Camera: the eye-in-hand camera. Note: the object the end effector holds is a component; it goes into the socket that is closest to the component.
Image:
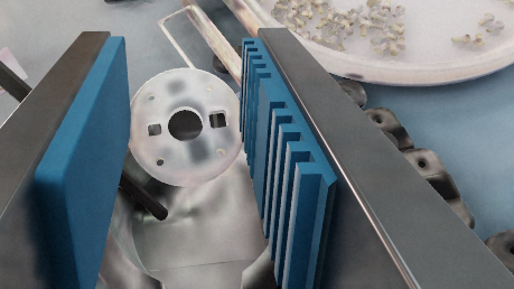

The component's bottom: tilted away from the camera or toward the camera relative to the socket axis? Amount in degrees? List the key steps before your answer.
Bottom at (185, 126)
10 mm back along its center line: (184, 115)
If it were straight, that would be at (179, 103)
The difference has a component of 12.5 px toward the camera
At about 4.34 px/mm, that's 12.5 / 4.34 = 2.9 mm
Its top leans asin(2.9 / 10) = 17° that way, so its bottom points away from the camera
Answer: away, 17°
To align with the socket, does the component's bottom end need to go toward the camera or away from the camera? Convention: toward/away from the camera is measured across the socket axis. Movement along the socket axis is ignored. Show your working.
Bottom at (185, 126), socket at (191, 190)
Gap along the axis ≈ 6.2 mm
Pushed straight in, it lands at (188, 139)
Its miss has a component of 50.1 px away from the camera
Scale that way ≈ 4.17 px/mm
Offset = 50.1 / 4.17 = 12.0 mm
Answer: toward
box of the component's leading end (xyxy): [127, 71, 243, 186]
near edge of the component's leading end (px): (200, 184)
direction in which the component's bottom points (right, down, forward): [0.04, 0.30, 0.95]
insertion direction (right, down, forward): [0.15, 0.54, 0.83]
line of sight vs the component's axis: 12°
